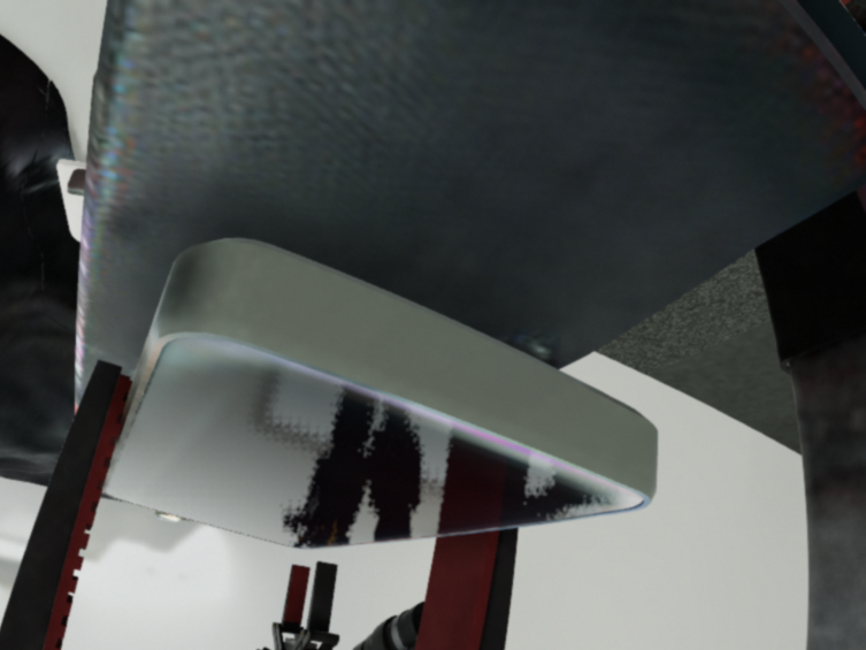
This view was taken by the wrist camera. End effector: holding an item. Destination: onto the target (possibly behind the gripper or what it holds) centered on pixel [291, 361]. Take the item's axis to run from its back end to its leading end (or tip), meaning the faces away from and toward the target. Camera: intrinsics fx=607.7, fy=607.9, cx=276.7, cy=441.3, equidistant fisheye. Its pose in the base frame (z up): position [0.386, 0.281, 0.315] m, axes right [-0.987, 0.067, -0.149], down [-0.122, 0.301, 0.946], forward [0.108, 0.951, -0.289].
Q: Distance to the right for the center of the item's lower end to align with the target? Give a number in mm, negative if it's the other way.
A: -2.2
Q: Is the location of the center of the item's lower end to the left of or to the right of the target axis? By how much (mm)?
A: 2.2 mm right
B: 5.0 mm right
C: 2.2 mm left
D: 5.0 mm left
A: A
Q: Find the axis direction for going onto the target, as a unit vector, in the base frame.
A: [0.00, 0.00, -1.00]
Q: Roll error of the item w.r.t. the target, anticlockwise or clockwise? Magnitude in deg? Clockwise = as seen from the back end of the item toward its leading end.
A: clockwise, 1°
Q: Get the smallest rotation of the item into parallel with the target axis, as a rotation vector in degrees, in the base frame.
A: [0, -4, 0]
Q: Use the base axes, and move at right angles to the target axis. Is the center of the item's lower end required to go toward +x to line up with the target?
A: yes
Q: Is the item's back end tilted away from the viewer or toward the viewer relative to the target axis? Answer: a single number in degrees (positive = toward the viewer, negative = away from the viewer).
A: -1
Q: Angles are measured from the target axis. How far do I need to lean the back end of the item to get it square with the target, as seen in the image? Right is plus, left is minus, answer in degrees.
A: 4°
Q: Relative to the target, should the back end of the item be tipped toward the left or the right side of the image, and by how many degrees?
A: Toward the right side, 4 degrees
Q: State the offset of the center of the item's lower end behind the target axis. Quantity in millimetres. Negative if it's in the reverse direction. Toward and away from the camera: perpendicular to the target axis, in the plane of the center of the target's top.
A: -11.6
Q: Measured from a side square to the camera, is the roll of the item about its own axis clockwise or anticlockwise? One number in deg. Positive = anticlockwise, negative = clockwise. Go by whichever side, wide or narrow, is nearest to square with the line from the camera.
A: -16
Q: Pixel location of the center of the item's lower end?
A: (286, 447)
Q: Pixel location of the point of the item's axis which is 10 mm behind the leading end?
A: (277, 486)
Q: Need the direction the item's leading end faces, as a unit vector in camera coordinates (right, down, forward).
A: [0.22, -0.94, 0.27]
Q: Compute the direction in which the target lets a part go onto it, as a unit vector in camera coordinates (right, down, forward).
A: [0.15, -0.95, 0.29]
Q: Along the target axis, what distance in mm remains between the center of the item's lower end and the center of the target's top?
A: 28.3 mm
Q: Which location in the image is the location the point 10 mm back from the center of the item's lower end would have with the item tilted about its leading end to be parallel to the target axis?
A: (280, 487)
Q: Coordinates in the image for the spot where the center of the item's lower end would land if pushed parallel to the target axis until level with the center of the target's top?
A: (302, 344)
